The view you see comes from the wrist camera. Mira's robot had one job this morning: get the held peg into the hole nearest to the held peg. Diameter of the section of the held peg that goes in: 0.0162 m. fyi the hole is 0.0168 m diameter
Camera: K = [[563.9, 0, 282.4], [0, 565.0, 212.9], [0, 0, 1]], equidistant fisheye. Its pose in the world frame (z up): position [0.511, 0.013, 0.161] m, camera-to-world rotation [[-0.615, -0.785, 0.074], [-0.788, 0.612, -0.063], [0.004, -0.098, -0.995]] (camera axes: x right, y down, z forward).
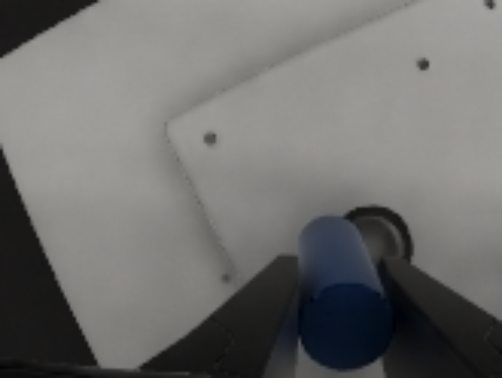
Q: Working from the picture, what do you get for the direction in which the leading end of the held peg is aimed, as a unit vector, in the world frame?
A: [0.23, -0.21, -0.95]

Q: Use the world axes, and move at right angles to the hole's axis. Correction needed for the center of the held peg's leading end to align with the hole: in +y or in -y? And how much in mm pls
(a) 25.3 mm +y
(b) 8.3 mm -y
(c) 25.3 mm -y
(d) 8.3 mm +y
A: b

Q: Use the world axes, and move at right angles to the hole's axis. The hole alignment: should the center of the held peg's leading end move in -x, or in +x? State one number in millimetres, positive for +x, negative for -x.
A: -7.2

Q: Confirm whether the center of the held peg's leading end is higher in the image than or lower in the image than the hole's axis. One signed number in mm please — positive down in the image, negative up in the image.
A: -0.6

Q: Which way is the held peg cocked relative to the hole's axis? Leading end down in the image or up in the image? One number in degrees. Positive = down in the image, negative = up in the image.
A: -18

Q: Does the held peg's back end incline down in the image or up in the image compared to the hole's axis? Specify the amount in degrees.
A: Down, 18°

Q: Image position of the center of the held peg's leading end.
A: [329, 246]

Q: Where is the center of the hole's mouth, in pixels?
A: [371, 248]

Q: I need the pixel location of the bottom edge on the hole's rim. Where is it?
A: [371, 282]

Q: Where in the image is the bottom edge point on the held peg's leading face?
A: [329, 277]

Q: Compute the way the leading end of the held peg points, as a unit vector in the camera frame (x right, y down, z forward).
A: [0.02, -0.21, 0.98]

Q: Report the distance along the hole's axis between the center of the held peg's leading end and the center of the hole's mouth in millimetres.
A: Can't tell exactly from nearly end-on: roughly 0 to 6 mm. A look from the side would settle it.

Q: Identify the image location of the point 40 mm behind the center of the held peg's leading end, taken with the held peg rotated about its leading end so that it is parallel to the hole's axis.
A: [349, 237]

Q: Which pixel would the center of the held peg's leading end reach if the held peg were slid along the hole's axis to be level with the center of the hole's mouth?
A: [328, 246]

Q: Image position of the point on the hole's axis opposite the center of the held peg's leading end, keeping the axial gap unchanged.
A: [373, 248]
